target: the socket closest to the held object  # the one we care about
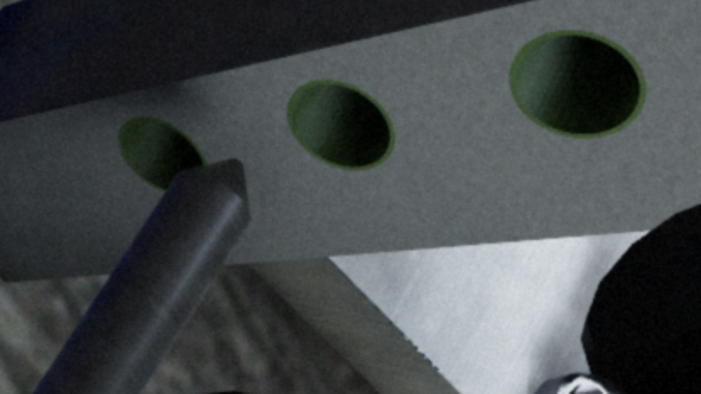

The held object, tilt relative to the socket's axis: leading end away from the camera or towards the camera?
towards
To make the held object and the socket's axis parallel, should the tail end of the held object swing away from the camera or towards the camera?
towards
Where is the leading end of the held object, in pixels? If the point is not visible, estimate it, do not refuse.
(236, 162)
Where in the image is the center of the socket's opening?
(339, 126)
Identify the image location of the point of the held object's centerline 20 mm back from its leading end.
(160, 280)
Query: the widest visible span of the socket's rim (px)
105 px
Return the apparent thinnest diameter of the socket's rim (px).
74 px
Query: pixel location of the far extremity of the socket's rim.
(319, 156)
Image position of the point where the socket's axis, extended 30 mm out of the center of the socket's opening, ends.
(246, 282)
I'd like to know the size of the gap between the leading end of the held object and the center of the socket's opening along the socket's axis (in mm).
13.0 mm
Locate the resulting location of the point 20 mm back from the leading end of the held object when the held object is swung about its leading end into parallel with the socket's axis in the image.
(169, 267)
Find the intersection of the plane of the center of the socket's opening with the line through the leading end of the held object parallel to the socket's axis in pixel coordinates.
(277, 99)
